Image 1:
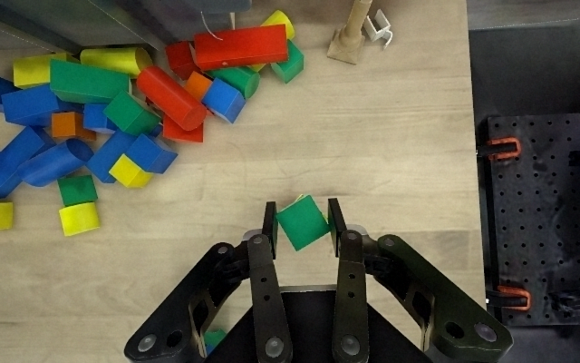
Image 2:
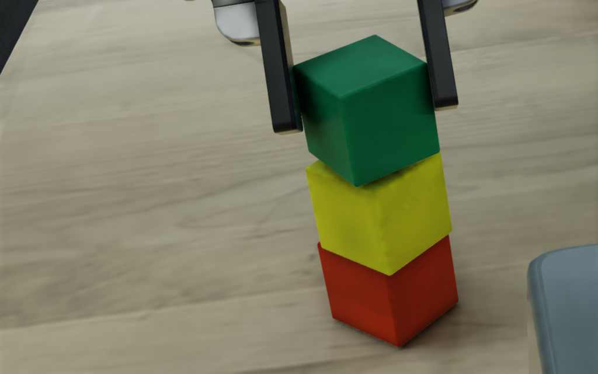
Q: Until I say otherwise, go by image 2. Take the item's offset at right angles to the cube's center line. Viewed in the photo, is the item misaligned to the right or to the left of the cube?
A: Right
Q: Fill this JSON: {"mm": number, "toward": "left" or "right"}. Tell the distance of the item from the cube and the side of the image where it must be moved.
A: {"mm": 0.7, "toward": "left"}
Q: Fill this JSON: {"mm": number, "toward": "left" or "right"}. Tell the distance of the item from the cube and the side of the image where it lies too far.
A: {"mm": 0.7, "toward": "right"}
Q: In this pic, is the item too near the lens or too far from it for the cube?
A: Too near
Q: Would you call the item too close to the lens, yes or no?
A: Yes
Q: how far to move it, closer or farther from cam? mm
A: farther, 1.6 mm
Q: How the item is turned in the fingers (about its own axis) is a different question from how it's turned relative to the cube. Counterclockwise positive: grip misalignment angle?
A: +28°
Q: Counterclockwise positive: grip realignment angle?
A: -28°
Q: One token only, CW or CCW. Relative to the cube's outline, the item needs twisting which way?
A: CCW
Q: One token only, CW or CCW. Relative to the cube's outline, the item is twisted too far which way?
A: CW
